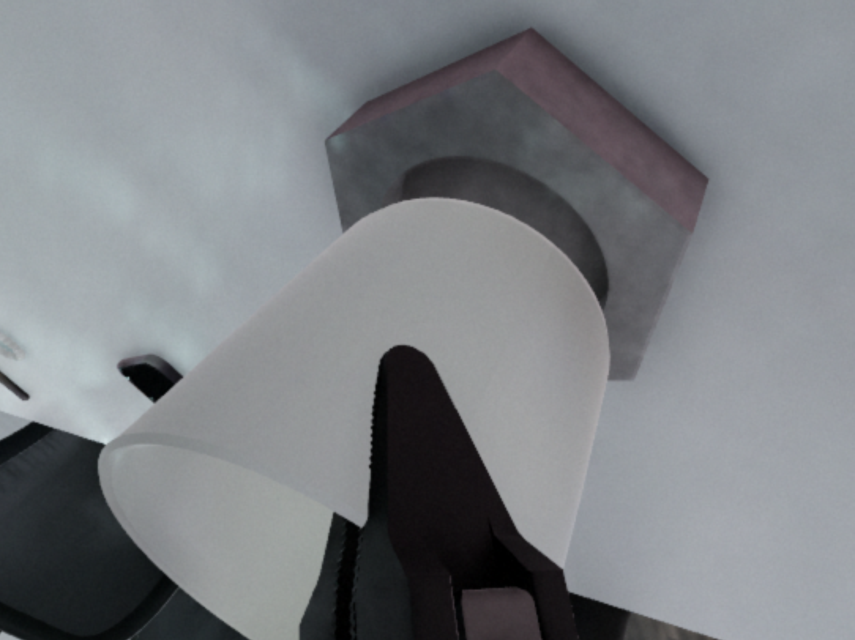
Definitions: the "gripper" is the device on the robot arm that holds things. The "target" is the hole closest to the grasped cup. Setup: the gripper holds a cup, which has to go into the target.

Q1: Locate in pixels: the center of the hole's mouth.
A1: [485, 267]
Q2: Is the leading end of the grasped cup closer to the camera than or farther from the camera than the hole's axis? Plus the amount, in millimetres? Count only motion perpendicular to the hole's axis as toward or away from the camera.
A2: 17.2 mm closer
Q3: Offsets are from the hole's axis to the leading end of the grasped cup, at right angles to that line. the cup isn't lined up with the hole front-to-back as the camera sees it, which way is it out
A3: forward, toward the camera
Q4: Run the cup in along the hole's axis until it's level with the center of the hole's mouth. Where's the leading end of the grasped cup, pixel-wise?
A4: [515, 239]
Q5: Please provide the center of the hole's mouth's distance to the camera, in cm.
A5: 18.7 cm
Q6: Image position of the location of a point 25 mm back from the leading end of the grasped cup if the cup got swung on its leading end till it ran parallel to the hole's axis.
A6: [420, 401]
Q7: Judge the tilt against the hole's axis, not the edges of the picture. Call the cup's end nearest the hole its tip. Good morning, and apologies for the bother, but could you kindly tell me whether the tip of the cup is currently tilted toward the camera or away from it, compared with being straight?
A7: Away
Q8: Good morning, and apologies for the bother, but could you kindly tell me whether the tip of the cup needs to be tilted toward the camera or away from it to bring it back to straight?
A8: Toward
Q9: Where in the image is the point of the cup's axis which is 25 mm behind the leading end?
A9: [424, 393]
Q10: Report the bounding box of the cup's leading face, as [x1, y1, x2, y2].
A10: [337, 195, 609, 428]
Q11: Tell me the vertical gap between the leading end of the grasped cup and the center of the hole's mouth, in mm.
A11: 38.5
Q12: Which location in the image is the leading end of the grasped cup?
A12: [463, 327]
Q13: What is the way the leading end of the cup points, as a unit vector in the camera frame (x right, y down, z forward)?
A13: [0.39, -0.62, 0.69]
